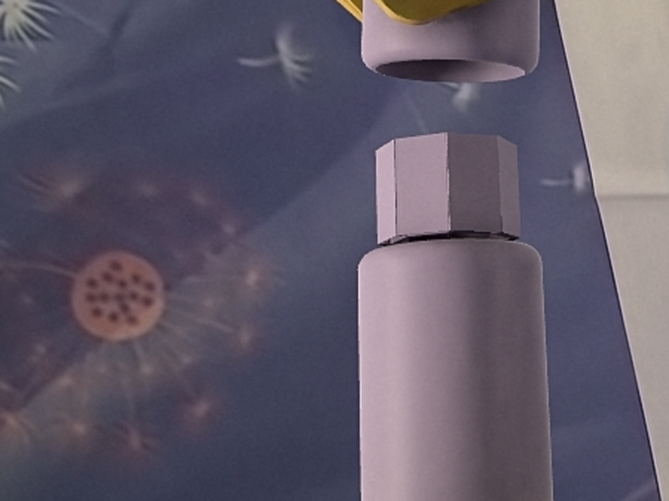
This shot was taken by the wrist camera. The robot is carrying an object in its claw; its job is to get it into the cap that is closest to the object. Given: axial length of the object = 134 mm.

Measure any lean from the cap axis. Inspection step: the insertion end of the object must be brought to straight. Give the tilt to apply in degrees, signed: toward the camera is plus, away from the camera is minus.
7°
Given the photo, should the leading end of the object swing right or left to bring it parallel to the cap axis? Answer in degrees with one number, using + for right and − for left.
3
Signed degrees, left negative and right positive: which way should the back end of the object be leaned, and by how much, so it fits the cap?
-3°
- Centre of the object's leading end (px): [446, 147]
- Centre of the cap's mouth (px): [450, 70]
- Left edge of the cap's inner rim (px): [374, 69]
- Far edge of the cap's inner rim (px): [450, 81]
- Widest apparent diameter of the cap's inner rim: 151 px
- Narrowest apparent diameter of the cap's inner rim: 23 px
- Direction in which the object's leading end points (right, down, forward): [-0.05, -0.96, 0.26]
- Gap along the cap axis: 9.5 mm
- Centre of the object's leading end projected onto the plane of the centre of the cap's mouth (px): [448, 70]
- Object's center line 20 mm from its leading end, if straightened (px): [442, 316]
